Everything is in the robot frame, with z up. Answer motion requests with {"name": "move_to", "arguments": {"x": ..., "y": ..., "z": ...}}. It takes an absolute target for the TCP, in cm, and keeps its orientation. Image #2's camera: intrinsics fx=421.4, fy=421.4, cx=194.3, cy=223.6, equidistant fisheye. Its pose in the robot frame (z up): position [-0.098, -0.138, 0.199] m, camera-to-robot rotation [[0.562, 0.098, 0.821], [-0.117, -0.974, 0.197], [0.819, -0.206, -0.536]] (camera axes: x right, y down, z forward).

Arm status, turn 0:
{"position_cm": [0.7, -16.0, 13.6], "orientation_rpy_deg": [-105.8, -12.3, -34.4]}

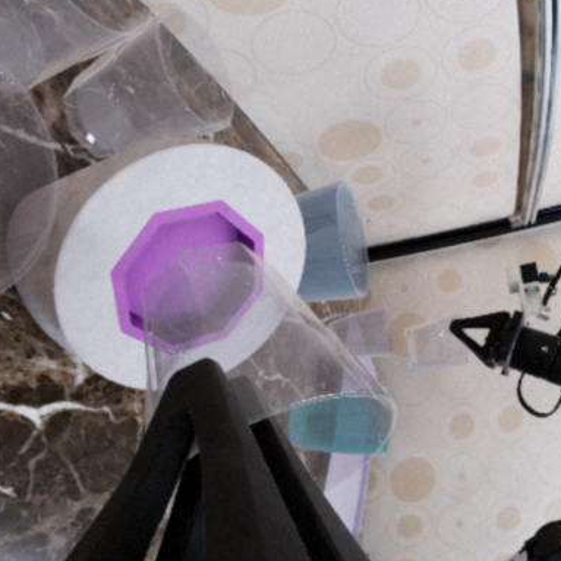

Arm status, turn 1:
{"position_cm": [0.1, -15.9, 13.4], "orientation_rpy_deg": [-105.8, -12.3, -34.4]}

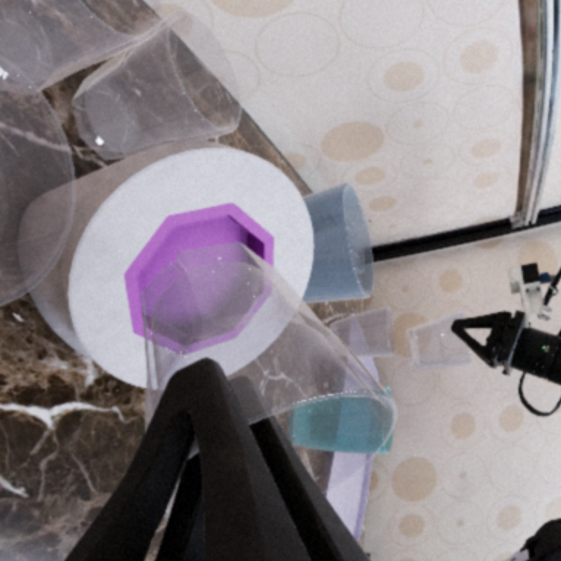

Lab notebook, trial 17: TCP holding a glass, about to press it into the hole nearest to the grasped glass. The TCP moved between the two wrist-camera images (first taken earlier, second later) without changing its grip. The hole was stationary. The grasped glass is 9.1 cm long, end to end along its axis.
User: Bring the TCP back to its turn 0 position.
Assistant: {"name": "move_to", "arguments": {"x": 0.7, "y": -16.0, "z": 13.6}}
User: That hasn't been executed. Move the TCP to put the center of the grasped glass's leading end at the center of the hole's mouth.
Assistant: {"name": "move_to", "arguments": {"x": 0.8, "y": -15.0, "z": 12.8}}
